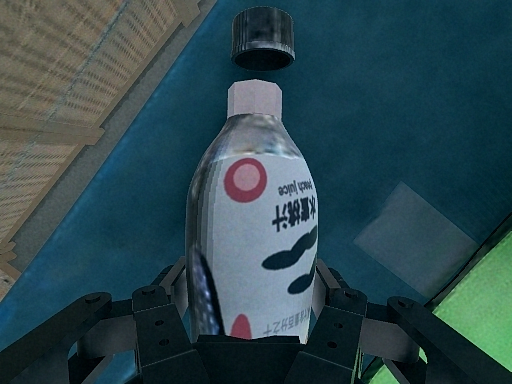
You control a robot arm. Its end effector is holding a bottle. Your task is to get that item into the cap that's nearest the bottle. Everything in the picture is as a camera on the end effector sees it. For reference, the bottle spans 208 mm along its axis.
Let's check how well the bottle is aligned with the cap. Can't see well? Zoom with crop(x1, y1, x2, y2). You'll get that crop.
crop(120, 0, 410, 290)
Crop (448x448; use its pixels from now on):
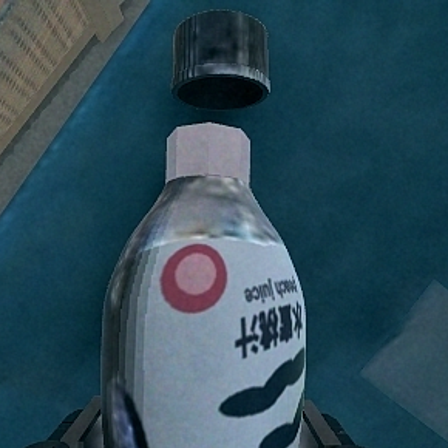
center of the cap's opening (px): [220, 94]
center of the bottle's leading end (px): [208, 139]
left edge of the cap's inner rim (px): [176, 94]
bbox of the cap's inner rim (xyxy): [177, 76, 263, 109]
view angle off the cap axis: 70 degrees
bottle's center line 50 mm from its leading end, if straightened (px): [207, 286]
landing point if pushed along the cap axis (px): [209, 90]

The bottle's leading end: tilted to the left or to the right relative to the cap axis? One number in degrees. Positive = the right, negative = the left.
1

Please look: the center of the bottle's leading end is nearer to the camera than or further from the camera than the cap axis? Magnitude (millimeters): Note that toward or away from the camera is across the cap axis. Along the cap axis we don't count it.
nearer, 3.7 mm

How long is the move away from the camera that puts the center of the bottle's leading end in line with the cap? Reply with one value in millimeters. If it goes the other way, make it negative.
3.7

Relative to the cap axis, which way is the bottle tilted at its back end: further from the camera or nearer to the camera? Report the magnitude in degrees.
nearer, 5 degrees

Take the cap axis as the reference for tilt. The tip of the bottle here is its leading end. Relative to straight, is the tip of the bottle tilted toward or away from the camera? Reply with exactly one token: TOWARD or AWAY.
AWAY
